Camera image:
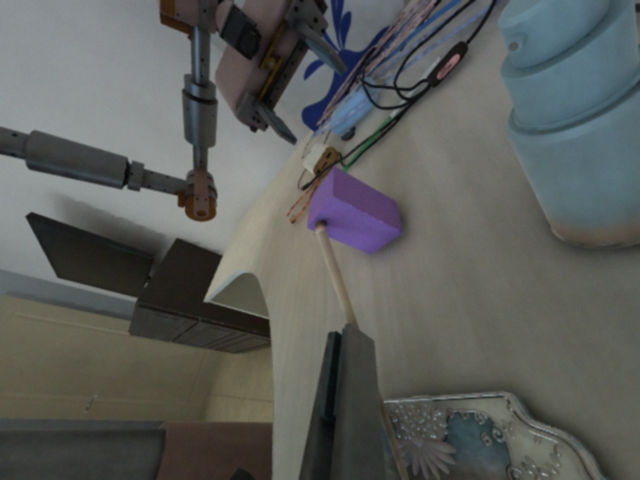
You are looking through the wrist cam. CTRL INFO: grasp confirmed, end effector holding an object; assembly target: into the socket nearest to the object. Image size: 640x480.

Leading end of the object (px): (318, 222)
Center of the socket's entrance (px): (321, 223)
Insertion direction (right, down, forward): [0.07, -0.79, 0.61]
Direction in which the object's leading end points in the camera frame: [-0.26, -0.81, 0.53]
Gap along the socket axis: 1.0 mm
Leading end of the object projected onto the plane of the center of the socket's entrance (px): (318, 221)
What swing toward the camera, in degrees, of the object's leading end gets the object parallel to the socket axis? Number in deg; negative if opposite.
-4
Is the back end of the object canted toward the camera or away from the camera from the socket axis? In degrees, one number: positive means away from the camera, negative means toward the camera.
4
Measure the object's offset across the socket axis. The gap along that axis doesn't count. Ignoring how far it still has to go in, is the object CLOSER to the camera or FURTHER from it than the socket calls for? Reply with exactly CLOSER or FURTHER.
CLOSER
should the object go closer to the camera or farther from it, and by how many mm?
farther from the camera, 3.0 mm
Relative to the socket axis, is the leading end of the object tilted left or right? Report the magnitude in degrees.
19° left
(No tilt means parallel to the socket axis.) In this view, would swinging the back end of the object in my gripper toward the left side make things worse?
No
